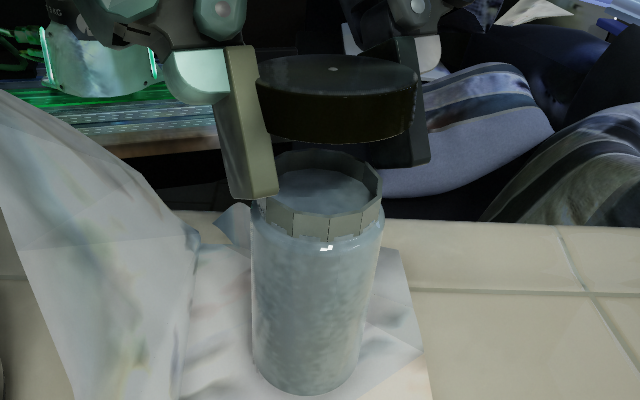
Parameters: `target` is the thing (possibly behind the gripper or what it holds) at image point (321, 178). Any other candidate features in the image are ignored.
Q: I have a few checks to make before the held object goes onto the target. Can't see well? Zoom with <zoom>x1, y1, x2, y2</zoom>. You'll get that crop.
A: <zoom>220, 10, 480, 270</zoom>
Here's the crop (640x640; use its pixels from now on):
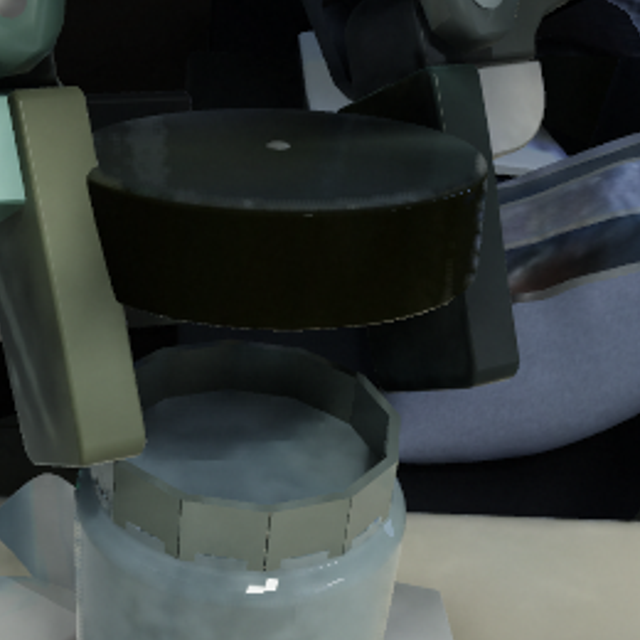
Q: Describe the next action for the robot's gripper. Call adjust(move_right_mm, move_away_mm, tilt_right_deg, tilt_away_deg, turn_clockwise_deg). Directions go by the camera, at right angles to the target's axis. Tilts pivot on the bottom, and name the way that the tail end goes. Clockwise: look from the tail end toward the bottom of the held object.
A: adjust(-1.3, 1.4, 4, -7, 0)
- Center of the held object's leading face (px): (274, 259)
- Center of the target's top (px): (248, 415)
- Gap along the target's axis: 22 mm
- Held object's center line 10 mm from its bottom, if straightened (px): (283, 172)
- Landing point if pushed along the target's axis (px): (258, 423)
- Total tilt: 8°
